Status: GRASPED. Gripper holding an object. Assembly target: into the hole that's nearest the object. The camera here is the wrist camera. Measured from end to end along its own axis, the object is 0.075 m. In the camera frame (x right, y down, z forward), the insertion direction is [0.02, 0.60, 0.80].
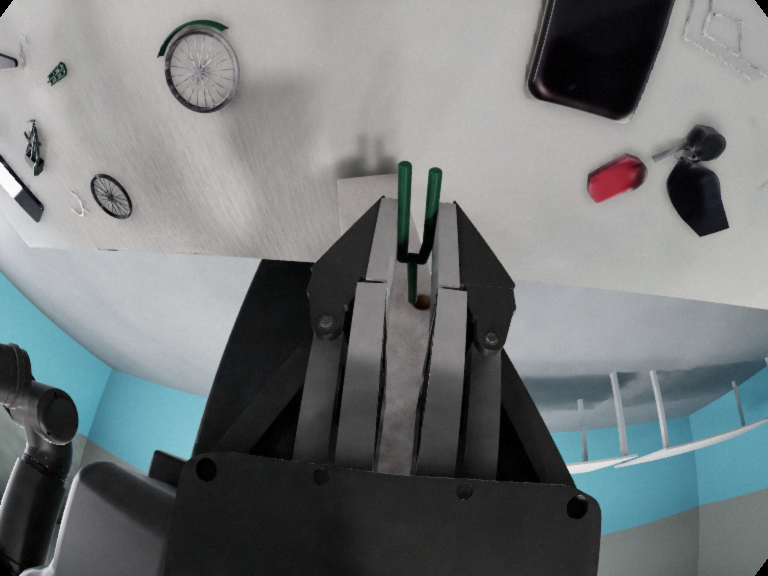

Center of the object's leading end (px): (412, 301)
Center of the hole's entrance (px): (422, 302)
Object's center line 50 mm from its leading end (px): (417, 222)
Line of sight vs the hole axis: 35°
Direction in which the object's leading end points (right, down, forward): [0.03, 0.61, 0.80]
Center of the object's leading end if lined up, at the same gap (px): (422, 297)
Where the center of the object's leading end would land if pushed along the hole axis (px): (411, 305)
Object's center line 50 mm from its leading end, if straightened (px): (419, 222)
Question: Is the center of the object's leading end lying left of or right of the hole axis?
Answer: Left
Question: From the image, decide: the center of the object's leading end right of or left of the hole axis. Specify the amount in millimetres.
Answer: Left, 4.8 mm
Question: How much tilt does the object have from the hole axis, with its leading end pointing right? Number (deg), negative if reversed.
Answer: 1
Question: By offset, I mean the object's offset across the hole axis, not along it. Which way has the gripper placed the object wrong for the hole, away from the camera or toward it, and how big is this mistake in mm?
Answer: Toward the camera, 2.8 mm.
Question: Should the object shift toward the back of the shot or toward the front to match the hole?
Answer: Toward the back
